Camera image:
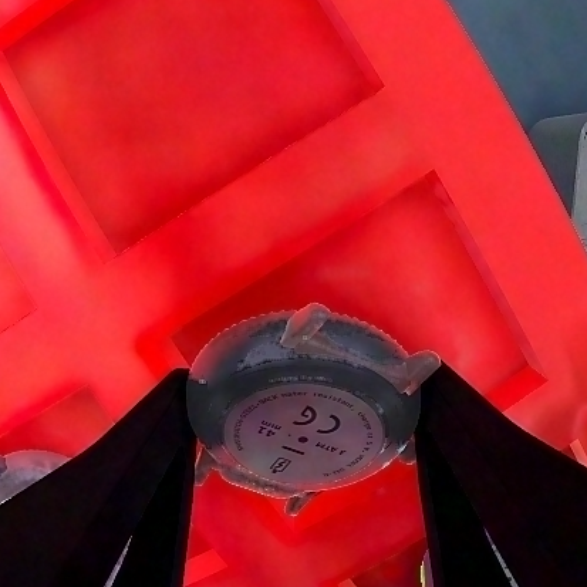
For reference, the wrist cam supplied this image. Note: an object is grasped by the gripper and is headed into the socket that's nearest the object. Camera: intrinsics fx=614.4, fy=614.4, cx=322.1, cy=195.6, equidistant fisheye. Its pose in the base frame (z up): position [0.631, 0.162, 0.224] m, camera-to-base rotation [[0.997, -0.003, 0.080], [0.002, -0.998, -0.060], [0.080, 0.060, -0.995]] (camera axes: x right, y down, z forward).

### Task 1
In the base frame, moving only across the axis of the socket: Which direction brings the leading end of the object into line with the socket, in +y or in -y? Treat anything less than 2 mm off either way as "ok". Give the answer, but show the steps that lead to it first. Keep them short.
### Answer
Move right ≈ 12.3 mm, along [0.97, 0.26, 0.00]
Move away from the camera ≈ 3.5 mm, along [0.26, -0.97, 0.00]
y: 12.3 × 0.26 + 3.5 × -0.97 = -0.2 mm
Final answer: ok
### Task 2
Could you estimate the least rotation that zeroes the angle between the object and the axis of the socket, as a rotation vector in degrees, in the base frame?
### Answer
[-24, 3, 0]
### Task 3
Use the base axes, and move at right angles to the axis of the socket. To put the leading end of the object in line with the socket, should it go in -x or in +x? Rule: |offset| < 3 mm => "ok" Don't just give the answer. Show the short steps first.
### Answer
Move right ≈ 12.3 mm, along [0.97, 0.26, 0.00]
Move away from the camera ≈ 3.5 mm, along [0.26, -0.97, 0.00]
x: 12.3 × 0.97 + 3.5 × 0.26 = 12.8 mm
Final answer: +x
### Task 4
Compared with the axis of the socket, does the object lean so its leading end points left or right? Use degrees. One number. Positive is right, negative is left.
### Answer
9
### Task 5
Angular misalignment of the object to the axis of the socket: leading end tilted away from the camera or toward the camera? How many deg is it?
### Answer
toward, 23°
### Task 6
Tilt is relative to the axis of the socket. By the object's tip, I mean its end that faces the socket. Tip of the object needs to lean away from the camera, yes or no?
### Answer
Yes
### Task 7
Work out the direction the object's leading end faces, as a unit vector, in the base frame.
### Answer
[0.06, 0.41, -0.91]
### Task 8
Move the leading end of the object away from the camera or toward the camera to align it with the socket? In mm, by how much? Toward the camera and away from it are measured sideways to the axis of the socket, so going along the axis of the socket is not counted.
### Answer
away, 3.5 mm
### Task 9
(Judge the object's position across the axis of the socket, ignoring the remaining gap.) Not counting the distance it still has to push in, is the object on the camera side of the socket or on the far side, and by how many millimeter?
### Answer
On the camera side, 3.5 mm.
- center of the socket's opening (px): (361,367)
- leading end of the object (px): (303,393)
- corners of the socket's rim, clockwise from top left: (150,342), (433,167), (550,378), (294,534)
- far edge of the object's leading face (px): (333,460)
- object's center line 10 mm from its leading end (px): (303,434)
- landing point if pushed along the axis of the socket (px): (300,368)
